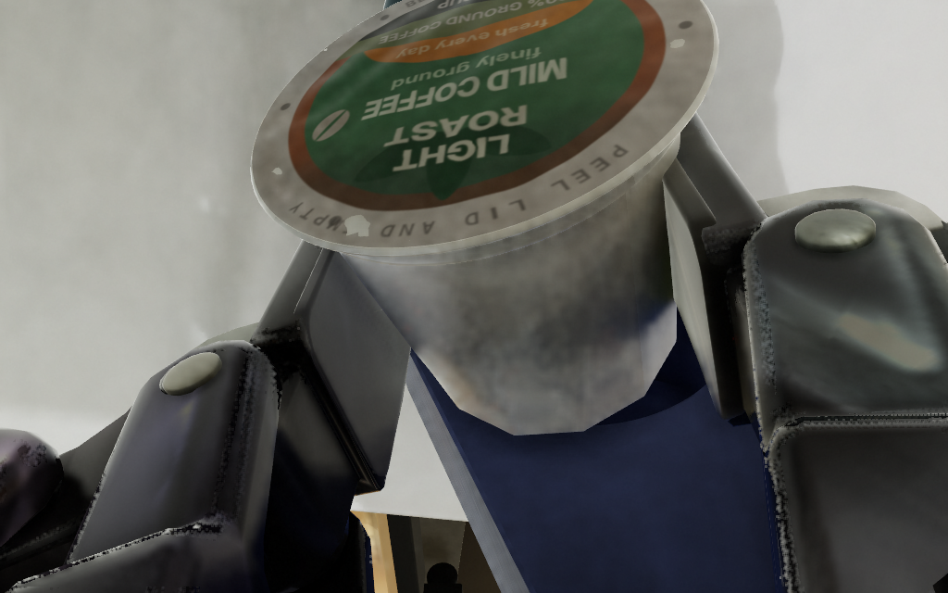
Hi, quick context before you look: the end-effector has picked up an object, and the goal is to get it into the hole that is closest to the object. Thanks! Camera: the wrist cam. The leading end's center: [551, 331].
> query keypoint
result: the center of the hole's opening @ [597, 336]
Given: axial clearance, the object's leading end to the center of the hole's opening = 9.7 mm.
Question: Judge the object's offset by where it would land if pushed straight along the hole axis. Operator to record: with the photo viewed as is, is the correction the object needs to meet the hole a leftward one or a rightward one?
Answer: Rightward
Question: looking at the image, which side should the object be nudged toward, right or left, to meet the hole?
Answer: right
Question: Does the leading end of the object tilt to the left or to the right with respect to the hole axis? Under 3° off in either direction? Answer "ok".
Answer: Right
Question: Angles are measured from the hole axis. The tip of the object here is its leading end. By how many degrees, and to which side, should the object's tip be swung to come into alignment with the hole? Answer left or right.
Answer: 3.8 degrees, left
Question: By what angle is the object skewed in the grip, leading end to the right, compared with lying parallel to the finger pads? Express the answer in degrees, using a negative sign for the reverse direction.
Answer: +0.3
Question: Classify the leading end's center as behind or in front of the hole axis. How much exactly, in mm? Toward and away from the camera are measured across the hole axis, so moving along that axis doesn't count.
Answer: 9.8 mm in front
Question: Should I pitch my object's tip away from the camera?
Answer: No.
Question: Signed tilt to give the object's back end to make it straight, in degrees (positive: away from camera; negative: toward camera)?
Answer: +15.4°
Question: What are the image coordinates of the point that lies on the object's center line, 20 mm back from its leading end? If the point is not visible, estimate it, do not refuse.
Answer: [521, 240]
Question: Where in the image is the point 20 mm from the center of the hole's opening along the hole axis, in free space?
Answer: [580, 234]
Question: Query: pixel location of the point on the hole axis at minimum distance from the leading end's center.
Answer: [589, 289]
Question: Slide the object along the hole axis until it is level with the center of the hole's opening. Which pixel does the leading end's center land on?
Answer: [561, 379]
